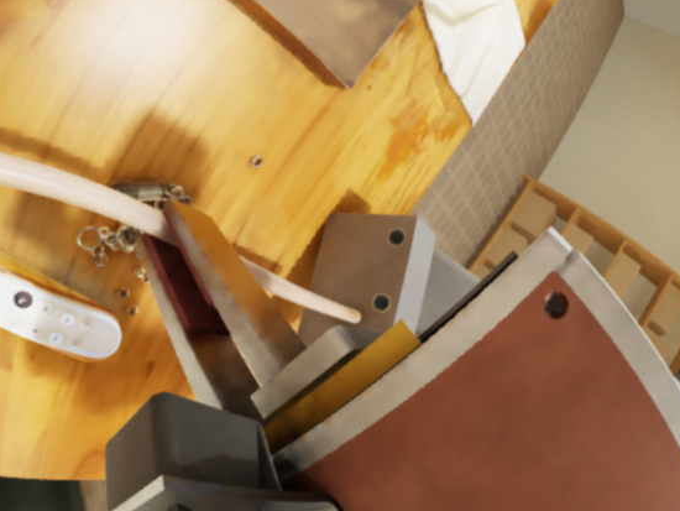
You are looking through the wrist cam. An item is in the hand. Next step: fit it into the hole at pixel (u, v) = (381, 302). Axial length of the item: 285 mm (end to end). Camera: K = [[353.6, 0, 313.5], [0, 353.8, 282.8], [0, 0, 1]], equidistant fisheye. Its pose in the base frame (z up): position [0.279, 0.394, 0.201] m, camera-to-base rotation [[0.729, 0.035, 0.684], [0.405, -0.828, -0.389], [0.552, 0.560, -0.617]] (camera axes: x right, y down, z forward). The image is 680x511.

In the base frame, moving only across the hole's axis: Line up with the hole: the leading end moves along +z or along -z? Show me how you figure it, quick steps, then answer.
Move toward the bottom of the picture ≈ -15.0 mm, along [-0.23, -0.91, 0.35]
Move to the far side ≈ -10.5 mm, along [-0.08, -0.34, -0.94]
z: -15.0 × 0.35 + -10.5 × -0.94 = 4.6 mm
=> +z
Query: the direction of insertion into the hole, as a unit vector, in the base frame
[0.97, -0.24, 0.00]
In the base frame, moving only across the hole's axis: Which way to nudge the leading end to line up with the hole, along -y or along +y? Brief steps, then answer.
Move toward the bottom of the picture ≈ -15.0 mm, along [-0.23, -0.91, 0.35]
Move to the far side ≈ -10.5 mm, along [-0.08, -0.34, -0.94]
y: -15.0 × -0.91 + -10.5 × -0.34 = 17.2 mm
=> +y
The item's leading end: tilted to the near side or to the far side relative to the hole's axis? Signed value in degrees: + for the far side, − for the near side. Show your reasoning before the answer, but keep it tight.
Leading end at (355, 316)
50 mm back along its center line: (315, 302)
If it were straight, that would be at (309, 302)
The difference has a component of 6.1 px to the near side
At about 1.38 px/mm, that's 6.1 / 1.38 = 4.4 mm
Its rear end leans asin(4.4 / 50) = 5° that way, so its leading end points to the far side
=> 5
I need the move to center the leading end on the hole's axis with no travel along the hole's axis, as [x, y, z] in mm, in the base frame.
[4.3, 17.2, 4.6]
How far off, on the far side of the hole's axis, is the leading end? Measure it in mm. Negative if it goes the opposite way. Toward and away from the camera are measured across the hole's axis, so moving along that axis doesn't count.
10.5
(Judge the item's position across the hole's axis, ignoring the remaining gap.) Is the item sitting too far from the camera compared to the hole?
Yes
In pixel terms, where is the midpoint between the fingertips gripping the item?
(175, 229)
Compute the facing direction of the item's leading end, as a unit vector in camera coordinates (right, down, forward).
[0.53, 0.24, 0.81]
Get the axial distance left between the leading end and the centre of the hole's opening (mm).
8.6 mm
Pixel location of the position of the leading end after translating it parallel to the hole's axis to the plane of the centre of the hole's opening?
(361, 318)
